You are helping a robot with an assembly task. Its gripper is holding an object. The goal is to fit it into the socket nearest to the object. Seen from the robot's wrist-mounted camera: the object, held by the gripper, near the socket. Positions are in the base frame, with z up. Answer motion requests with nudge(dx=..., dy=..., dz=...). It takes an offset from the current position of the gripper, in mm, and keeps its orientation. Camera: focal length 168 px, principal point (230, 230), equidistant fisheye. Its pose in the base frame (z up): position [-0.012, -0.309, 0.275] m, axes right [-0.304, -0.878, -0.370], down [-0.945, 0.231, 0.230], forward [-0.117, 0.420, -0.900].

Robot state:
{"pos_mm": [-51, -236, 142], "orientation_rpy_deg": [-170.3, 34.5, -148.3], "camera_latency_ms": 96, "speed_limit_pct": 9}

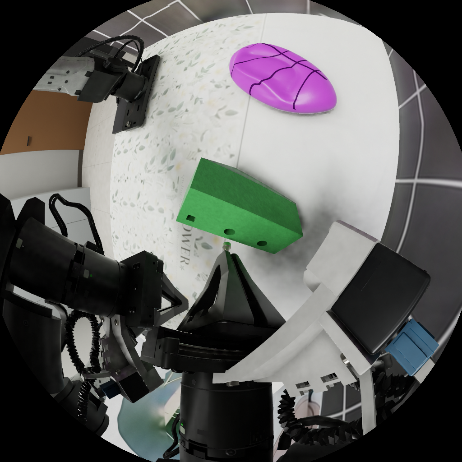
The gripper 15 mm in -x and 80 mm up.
nudge(dx=-15, dy=0, dz=80)
